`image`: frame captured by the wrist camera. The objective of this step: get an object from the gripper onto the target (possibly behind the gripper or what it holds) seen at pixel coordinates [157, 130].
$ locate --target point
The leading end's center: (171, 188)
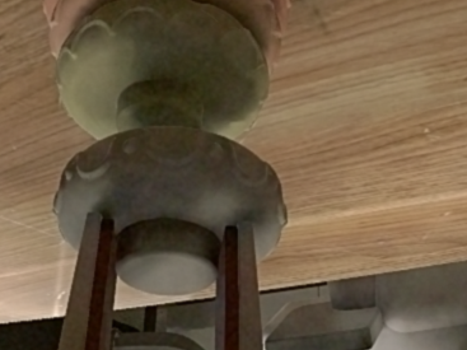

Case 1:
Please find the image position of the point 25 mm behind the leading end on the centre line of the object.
(166, 270)

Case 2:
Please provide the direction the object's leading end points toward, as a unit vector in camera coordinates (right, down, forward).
[0.04, -0.88, 0.48]

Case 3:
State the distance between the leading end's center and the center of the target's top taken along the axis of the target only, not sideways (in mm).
23 mm

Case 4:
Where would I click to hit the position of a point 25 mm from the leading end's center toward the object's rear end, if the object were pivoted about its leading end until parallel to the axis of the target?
(166, 273)

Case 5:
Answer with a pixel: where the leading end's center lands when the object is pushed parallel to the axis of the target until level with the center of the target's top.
(175, 121)

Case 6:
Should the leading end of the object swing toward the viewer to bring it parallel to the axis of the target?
Yes

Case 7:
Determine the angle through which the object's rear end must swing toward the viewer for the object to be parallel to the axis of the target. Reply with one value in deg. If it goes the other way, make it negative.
-4

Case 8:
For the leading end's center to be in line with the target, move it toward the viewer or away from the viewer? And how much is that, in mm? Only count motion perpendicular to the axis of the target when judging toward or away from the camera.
Away, 5 mm
